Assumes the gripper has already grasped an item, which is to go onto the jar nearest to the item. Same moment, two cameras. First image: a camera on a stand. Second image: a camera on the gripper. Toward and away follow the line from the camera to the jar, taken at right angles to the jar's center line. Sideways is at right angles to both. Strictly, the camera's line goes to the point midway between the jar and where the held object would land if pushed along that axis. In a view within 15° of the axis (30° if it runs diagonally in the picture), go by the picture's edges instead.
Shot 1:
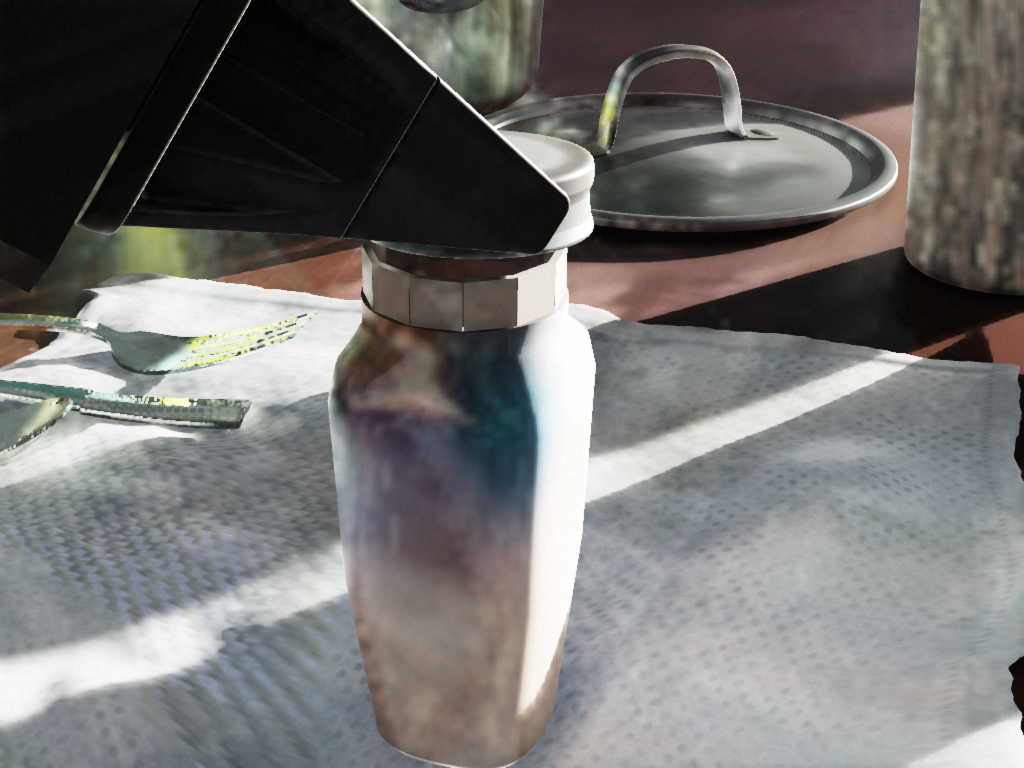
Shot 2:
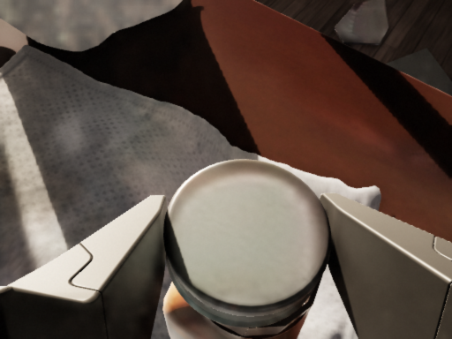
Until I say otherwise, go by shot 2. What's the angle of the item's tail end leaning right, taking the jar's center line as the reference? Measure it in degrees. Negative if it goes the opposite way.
-4

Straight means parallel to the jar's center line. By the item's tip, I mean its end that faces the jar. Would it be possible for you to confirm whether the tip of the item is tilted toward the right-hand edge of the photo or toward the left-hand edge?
It is tilted toward the right-hand edge.

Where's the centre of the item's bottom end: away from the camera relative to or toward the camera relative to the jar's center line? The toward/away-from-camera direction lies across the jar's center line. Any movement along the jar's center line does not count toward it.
Away
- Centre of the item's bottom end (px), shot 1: (475, 225)
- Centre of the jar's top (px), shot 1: (464, 244)
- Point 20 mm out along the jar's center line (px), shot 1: (464, 134)
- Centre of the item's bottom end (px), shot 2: (243, 247)
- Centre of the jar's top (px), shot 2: (258, 259)
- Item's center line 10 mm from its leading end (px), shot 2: (247, 230)
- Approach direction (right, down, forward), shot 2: [-0.11, 0.56, 0.82]
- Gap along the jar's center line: 2.0 mm
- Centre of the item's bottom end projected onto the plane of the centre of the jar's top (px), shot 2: (242, 250)
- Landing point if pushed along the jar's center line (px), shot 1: (475, 235)
